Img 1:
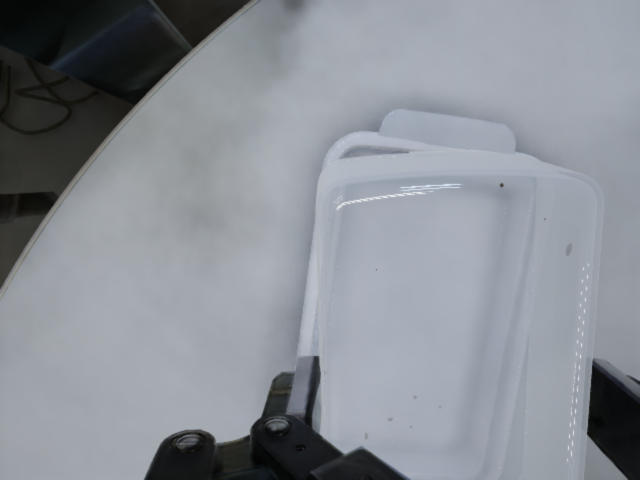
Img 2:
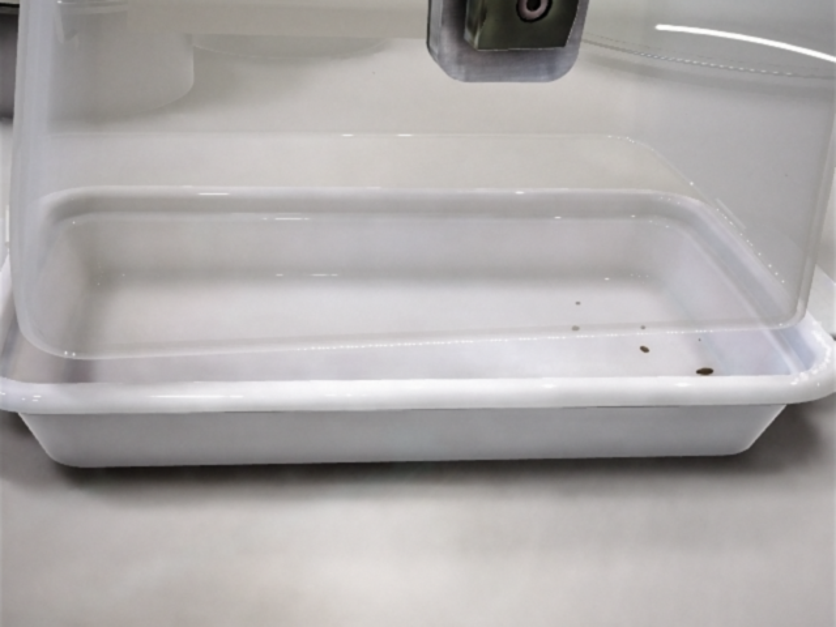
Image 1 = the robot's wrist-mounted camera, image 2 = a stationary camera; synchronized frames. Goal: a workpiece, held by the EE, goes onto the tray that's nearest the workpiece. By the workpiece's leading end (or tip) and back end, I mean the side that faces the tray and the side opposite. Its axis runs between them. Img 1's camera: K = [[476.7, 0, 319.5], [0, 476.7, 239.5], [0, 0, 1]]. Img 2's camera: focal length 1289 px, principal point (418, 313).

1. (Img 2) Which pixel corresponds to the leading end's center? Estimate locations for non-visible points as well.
(398, 225)
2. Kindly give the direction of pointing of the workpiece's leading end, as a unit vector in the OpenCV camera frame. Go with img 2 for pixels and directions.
[-0.12, 0.85, 0.52]
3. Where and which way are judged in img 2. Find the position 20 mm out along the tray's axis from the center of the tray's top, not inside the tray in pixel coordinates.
(402, 176)
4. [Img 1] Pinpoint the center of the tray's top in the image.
(417, 326)
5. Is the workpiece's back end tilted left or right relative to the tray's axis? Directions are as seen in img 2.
right
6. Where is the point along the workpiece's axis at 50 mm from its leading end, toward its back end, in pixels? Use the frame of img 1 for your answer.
(447, 390)
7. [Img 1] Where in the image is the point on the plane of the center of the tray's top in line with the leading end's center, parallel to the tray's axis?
(419, 325)
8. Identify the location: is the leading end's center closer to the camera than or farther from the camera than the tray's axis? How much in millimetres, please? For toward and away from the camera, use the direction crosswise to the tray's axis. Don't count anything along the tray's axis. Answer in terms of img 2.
farther, 0.7 mm
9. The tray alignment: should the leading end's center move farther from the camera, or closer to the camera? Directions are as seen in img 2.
closer
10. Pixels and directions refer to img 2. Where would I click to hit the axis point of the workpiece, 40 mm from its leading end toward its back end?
(423, 31)
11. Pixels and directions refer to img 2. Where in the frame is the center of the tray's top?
(398, 270)
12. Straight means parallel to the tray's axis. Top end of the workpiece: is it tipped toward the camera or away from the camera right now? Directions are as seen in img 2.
toward
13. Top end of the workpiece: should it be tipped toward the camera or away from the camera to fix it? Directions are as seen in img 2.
away
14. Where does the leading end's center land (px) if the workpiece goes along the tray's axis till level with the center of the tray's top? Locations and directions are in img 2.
(396, 269)
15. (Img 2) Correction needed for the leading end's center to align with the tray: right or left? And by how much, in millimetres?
right, 0.4 mm
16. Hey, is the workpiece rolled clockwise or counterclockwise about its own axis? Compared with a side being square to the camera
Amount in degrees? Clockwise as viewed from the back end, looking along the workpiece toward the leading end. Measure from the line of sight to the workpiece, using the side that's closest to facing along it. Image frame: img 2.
counterclockwise, 17.7 deg
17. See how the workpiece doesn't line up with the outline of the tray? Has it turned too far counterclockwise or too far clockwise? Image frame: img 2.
counterclockwise
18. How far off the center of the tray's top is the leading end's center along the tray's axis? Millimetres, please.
9.5 mm
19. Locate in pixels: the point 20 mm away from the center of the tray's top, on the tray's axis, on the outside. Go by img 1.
(429, 341)
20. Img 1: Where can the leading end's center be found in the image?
(425, 332)
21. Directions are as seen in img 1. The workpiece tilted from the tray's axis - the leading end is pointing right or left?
right
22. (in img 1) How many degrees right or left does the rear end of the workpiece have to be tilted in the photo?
6.6° right.
